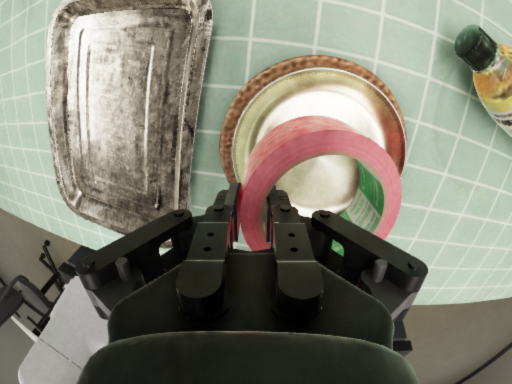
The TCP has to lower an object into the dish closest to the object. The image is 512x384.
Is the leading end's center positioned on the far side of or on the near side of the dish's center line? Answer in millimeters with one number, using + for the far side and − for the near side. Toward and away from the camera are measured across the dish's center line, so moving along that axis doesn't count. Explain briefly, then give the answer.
Leading end at (311, 184), dish at (322, 161)
Gap along the axis ≈ 10.6 mm
Pushed straight in, it lands at (311, 178)
Its miss has a component of 13.8 px to the far side
Scale that way ≈ 1.2 px/mm
Offset = 13.8 / 1.2 = 11.5 mm
Final answer: 11.5
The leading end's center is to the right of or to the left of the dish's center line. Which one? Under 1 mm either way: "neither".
Left
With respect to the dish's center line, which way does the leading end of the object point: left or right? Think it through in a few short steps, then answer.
Leading end at (311, 184)
30 mm back along its center line: (321, 205)
If it were straight, that would be at (314, 206)
The difference has a component of 7.1 px right
At about 1.58 px/mm, that's 7.1 / 1.58 = 4.5 mm
Its back end leans asin(4.5 / 30) = 9° that way, so its leading end points left
Final answer: Left
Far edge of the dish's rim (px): (333, 231)
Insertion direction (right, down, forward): [0.14, -0.48, 0.86]
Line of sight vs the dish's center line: 23°
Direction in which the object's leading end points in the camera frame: [0.00, -0.46, 0.89]
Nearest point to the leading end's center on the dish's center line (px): (324, 167)
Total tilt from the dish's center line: 9°
